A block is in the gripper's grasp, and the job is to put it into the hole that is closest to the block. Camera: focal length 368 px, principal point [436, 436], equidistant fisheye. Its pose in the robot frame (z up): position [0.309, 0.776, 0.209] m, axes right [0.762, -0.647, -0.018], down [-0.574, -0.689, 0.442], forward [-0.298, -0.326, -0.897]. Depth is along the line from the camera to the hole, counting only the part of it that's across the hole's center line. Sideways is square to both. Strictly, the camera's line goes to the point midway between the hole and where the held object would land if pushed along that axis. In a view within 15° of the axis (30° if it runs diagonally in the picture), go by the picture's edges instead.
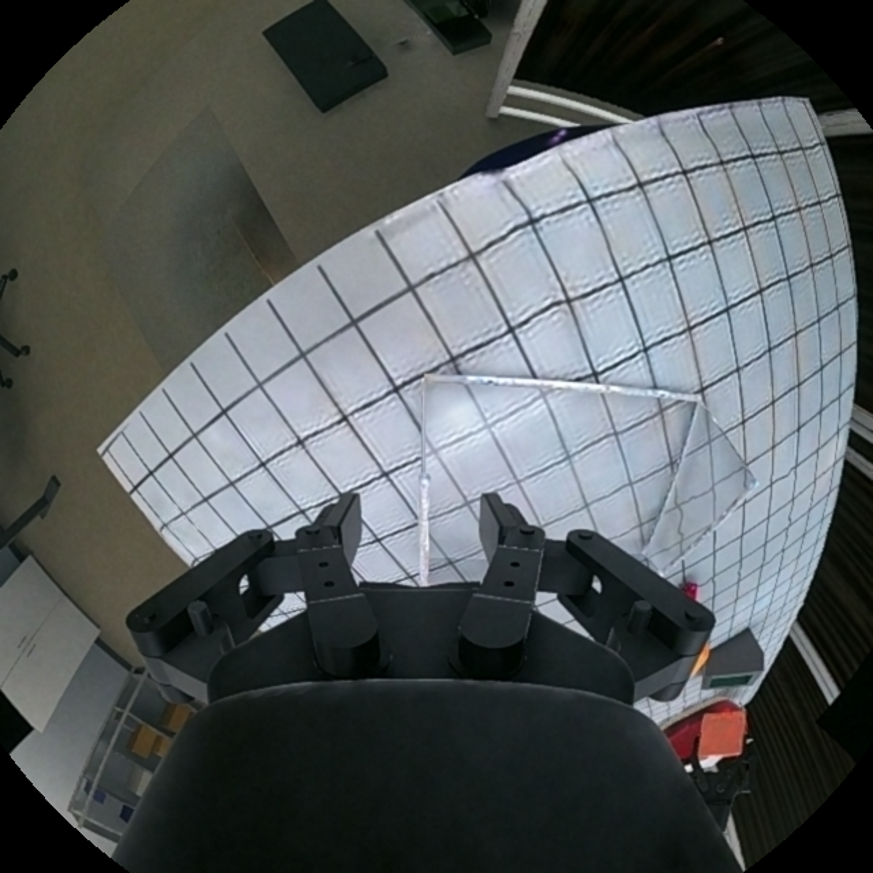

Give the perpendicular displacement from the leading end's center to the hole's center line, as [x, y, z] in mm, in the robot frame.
[6.4, 11.8, 3.3]

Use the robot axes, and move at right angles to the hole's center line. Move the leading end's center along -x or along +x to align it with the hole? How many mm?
Hard to tell from this view: probably between 1.0 mm +x and 12.0 mm +x. A closer look or another angle would help.

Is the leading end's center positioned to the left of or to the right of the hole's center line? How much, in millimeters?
Hard to tell from this view: probably between 13.0 mm left and 2.0 mm left. I'd look again from closer, or from another side.

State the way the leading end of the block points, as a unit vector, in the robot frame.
[0.45, 0.00, -0.89]

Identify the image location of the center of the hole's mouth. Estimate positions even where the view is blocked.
[730, 681]

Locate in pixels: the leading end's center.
[723, 715]

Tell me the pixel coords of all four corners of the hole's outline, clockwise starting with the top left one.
[712, 678], [753, 674], [747, 684], [708, 687]

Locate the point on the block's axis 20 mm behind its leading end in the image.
[722, 726]

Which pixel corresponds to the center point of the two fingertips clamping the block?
[721, 733]

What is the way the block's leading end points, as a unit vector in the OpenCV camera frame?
[0.36, -0.65, 0.67]

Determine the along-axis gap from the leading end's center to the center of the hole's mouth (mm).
54.6

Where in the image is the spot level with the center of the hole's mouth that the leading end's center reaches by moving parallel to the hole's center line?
[726, 683]
